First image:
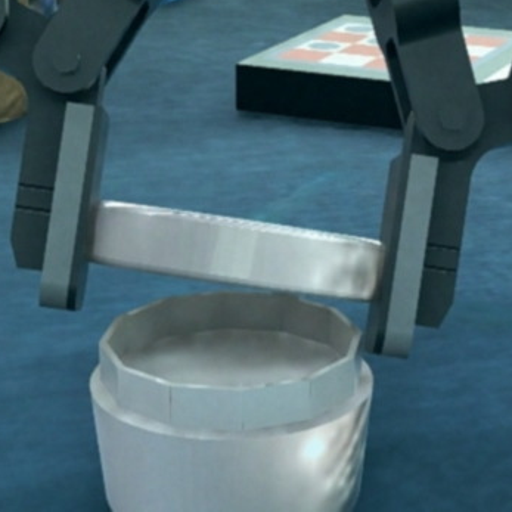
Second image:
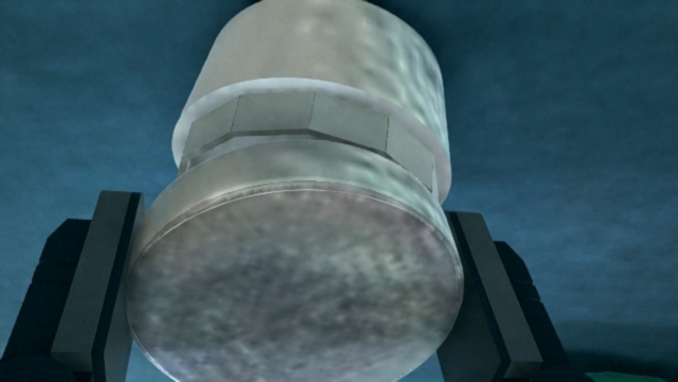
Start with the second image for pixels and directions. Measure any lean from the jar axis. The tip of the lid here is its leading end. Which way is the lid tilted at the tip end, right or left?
Left

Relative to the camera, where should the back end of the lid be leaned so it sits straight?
Away from the camera

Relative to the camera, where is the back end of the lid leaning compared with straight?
Toward the camera

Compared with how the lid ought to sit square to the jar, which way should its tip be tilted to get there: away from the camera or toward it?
Toward it
